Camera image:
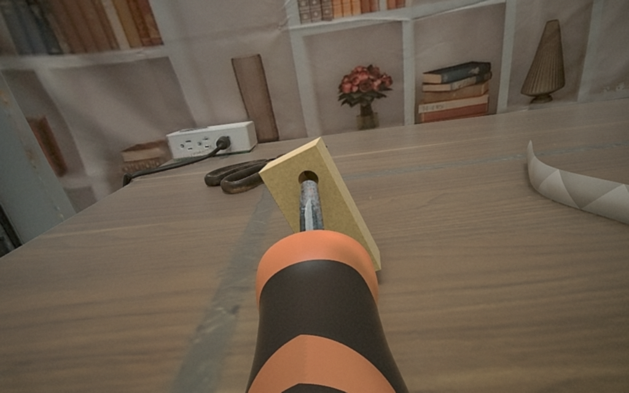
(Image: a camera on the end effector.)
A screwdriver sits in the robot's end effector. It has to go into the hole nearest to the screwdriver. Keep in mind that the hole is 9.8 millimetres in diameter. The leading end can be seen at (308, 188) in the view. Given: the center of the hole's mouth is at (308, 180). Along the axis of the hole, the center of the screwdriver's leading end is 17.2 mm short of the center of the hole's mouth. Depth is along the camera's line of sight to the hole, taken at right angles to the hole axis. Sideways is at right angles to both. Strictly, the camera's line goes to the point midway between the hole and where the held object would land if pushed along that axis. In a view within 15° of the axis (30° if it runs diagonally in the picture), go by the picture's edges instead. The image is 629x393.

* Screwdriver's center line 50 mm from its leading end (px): (315, 275)
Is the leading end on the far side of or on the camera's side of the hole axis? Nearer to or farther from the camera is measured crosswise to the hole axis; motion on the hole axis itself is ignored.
Camera's side
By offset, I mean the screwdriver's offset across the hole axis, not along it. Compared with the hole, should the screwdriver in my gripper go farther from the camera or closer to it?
It should go farther from the camera.
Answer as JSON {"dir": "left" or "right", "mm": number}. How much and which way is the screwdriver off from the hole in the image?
{"dir": "right", "mm": 2}
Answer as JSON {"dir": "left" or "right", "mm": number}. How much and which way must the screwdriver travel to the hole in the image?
{"dir": "left", "mm": 2}
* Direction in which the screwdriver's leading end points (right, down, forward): [-0.05, -0.51, 0.86]
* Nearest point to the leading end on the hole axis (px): (301, 193)
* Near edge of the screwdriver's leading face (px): (312, 180)
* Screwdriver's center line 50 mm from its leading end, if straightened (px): (278, 254)
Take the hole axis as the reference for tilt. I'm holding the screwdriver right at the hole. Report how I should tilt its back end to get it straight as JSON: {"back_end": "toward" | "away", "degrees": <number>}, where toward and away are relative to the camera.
{"back_end": "toward", "degrees": 3}
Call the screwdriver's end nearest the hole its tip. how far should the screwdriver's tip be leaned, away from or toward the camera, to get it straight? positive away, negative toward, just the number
+3°
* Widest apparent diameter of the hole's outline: 21 px
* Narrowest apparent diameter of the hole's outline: 19 px
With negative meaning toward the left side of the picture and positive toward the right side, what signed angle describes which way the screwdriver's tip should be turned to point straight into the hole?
+14°
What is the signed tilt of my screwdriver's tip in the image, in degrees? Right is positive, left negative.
-14°
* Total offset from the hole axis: 4 mm
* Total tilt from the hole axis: 14°
